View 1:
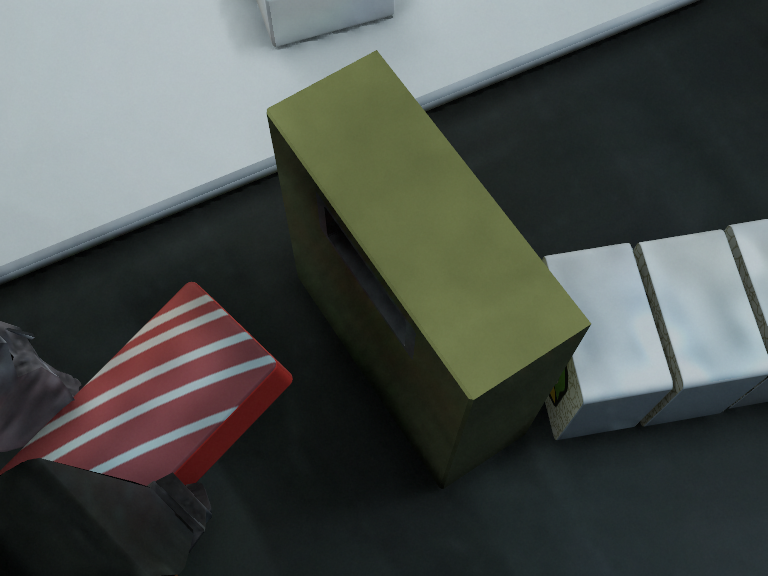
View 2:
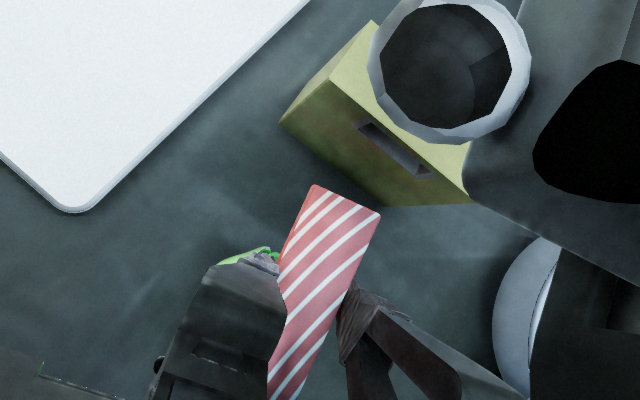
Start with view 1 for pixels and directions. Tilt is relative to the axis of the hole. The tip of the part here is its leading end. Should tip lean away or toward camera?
away
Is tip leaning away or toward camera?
toward
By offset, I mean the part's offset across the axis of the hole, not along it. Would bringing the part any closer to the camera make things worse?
No
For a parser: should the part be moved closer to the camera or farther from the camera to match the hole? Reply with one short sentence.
It should be moved closer to the camera.
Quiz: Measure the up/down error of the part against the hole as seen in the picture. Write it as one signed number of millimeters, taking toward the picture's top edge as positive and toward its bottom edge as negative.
+3 mm
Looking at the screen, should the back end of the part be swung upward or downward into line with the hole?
upward
